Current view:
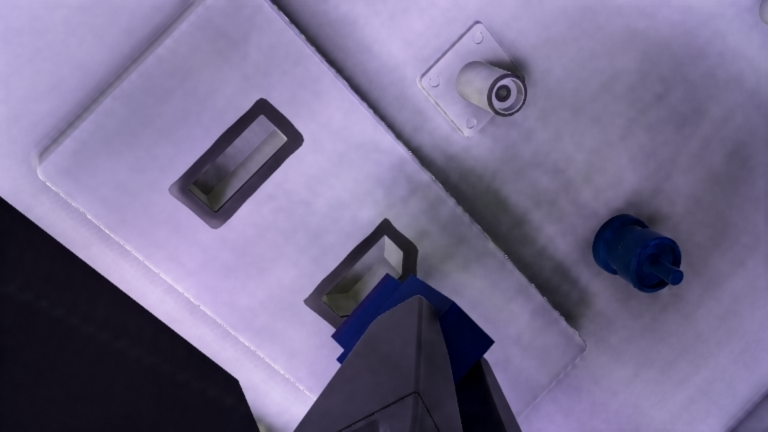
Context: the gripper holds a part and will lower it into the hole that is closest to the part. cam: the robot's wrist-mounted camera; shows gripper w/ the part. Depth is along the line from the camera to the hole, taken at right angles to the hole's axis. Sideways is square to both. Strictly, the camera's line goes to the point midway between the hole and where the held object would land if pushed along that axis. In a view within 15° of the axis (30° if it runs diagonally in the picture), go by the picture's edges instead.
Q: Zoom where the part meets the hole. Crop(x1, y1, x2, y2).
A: crop(260, 212, 480, 432)
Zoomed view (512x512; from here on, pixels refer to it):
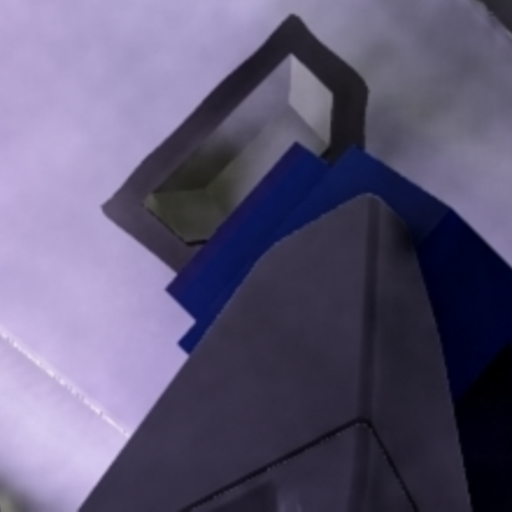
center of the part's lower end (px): (260, 242)
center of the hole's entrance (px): (252, 160)
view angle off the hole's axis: 30 degrees
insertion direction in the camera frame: [-0.33, -0.32, 0.89]
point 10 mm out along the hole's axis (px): (291, 206)
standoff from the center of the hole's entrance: 8 mm
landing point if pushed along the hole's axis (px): (229, 201)
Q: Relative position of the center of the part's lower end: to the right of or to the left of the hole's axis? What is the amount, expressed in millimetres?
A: 4 mm left
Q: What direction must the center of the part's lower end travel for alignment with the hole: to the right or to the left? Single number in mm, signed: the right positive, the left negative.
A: 4
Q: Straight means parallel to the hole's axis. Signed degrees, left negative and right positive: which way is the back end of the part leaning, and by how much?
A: +7°
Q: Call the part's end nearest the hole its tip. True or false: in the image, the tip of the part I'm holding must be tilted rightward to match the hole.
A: True
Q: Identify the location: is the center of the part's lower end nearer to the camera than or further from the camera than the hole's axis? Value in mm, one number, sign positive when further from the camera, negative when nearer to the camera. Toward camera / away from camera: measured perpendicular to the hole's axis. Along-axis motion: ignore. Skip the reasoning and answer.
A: 2
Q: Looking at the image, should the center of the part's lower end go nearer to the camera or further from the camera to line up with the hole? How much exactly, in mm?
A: 2 mm nearer
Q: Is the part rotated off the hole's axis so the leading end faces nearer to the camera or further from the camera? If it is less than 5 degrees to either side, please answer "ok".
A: ok
